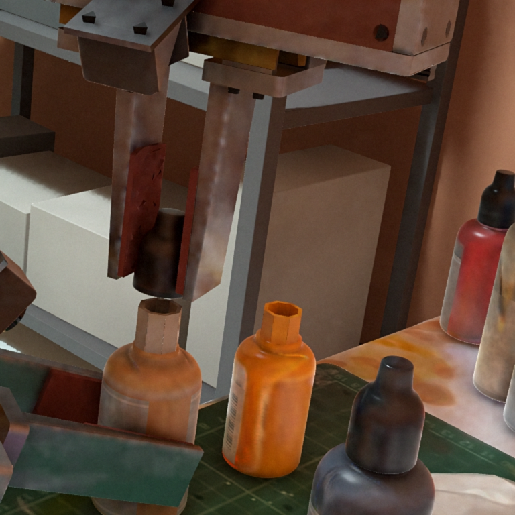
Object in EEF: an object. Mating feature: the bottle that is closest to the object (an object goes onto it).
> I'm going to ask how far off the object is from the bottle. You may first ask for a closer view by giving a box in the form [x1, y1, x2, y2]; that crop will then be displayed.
[70, 170, 240, 340]
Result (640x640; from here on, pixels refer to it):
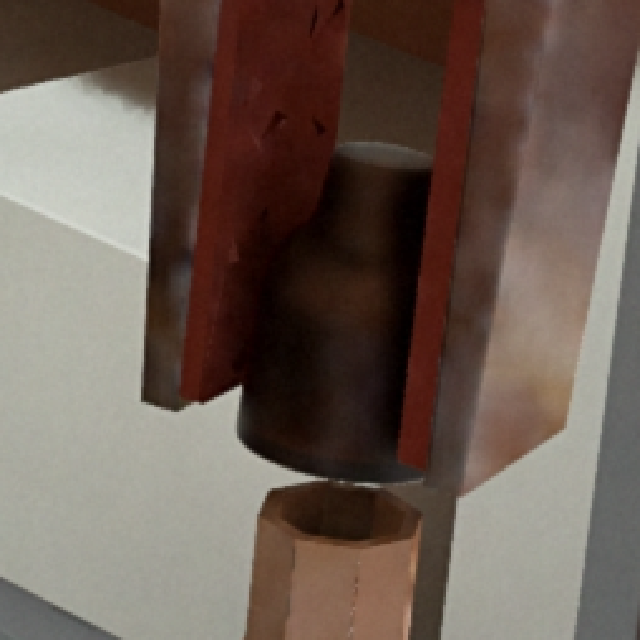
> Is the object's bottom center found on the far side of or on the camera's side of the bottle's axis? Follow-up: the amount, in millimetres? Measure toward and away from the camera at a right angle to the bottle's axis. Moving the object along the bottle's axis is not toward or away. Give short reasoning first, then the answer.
Bottom at (342, 448), bottle at (340, 513)
Gap along the axis ≈ 4.9 mm
Pushed straight on, it lands at (337, 498)
Its miss has a component of 14.3 px away from the camera
Scale that way ≈ 4.6 px/mm
Offset = 14.3 / 4.6 = 3.1 mm
Answer: far side, 3.1 mm
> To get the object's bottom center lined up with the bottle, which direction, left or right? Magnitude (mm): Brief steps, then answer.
Bottom at (342, 448), bottle at (340, 513)
Gap along the axis ≈ 4.9 mm
Pushed straight on, it lands at (337, 498)
Its miss has a component of 4.7 px left
Scale that way ≈ 11.23 px/mm
Offset = 4.7 / 11.23 = 0.4 mm
Answer: right, 0.4 mm
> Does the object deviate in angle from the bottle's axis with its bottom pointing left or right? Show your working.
Bottom at (342, 448)
20 mm back along its center line: (375, 233)
If it were straight, that would be at (365, 238)
The difference has a component of 9.2 px right
At about 11.43 px/mm, that's 9.2 / 11.43 = 0.8 mm
Its tail end leans asin(0.8 / 20) = 2° that way, so its bottom points left
Answer: left
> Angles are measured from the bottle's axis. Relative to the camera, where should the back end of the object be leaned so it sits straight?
Toward the camera
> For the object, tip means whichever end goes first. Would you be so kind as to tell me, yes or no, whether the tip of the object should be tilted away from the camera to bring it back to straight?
Yes
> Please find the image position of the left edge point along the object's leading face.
(234, 432)
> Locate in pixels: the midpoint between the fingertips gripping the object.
(357, 404)
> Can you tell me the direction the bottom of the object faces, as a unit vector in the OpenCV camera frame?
[-0.17, 0.95, 0.28]
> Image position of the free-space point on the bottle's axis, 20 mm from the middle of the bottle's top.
(363, 304)
